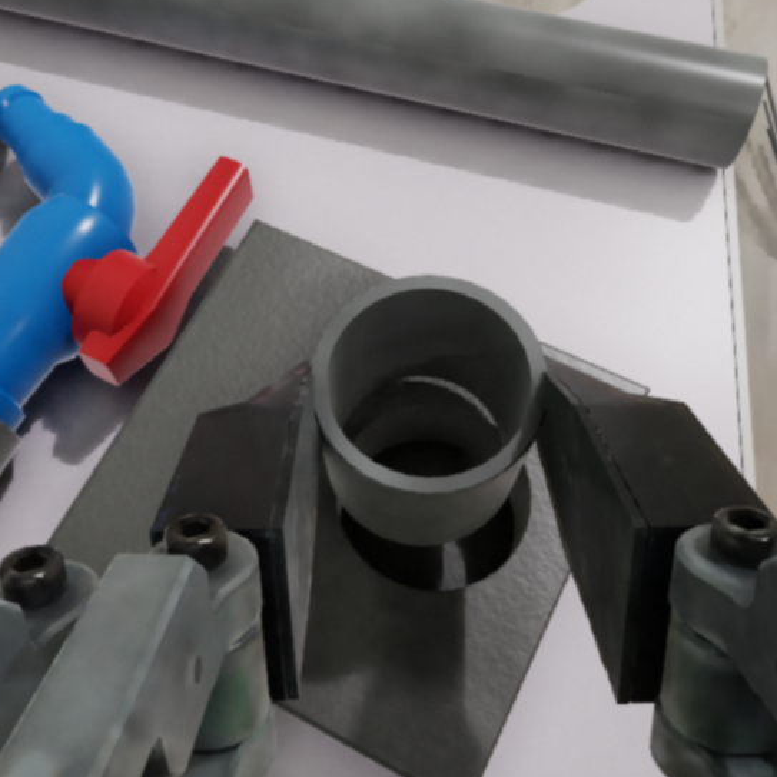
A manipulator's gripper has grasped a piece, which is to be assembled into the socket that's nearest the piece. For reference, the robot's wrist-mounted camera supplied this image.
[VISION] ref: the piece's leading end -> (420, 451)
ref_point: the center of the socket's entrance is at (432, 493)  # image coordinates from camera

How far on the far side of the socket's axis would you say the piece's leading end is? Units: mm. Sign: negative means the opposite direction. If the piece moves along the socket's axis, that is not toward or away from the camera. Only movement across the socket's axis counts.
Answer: +6.1
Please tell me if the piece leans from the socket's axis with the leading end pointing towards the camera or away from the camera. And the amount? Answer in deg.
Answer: 1° away
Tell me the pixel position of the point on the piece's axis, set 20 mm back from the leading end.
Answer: (424, 411)
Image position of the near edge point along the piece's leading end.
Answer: (403, 544)
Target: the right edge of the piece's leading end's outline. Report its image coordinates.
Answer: (516, 469)
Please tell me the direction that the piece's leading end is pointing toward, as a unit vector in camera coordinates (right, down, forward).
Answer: [0.07, 0.35, 0.93]
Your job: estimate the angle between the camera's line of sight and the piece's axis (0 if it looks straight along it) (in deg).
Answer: 18
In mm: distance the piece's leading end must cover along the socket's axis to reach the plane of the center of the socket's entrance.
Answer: 2.7 mm
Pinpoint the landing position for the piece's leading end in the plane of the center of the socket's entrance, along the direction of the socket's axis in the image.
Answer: (419, 456)
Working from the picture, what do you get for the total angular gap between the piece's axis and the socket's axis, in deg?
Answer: 1
